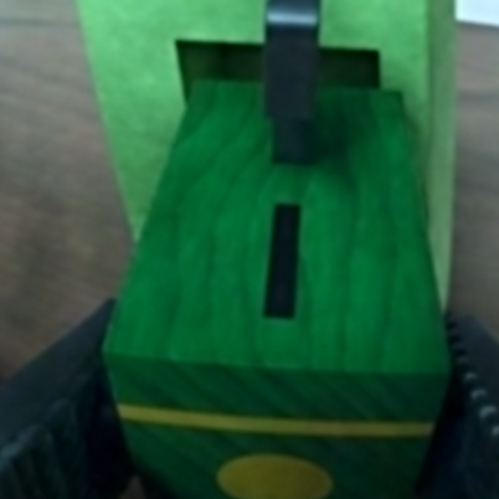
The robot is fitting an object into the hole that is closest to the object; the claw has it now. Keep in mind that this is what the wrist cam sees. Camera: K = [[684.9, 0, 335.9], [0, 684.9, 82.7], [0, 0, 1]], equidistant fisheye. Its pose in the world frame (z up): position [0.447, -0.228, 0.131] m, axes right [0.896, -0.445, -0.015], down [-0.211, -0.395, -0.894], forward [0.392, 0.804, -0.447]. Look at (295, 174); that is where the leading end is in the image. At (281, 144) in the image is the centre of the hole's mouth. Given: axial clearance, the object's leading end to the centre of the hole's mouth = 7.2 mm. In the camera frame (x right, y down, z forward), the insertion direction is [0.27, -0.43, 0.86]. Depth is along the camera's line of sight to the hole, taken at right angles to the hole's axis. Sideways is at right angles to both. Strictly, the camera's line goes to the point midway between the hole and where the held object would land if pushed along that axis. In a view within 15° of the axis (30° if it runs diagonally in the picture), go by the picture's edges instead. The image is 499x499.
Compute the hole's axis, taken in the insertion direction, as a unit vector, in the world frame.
[0.67, 0.74, 0.00]
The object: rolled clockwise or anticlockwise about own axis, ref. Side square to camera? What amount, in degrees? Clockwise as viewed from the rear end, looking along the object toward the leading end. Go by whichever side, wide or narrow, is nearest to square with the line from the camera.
2 deg anticlockwise
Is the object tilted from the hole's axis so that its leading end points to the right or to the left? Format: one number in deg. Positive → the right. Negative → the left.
-15
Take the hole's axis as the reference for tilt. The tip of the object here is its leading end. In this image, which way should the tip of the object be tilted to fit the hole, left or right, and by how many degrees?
Right, 15 degrees
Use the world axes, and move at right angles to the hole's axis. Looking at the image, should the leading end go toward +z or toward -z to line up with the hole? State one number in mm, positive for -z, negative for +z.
-0.8
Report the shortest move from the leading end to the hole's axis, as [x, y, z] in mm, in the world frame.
[-3.6, 3.3, 0.8]
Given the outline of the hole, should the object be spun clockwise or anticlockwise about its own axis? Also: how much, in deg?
7 deg anticlockwise
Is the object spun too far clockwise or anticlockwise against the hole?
clockwise
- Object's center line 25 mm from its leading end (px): (287, 279)
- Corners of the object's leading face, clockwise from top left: (195, 78), (402, 89), (380, 254), (204, 245)
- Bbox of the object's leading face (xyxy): [195, 78, 402, 254]
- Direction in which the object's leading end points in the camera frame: [-0.01, -0.46, 0.89]
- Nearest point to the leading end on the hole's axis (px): (267, 166)
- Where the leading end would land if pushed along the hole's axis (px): (308, 152)
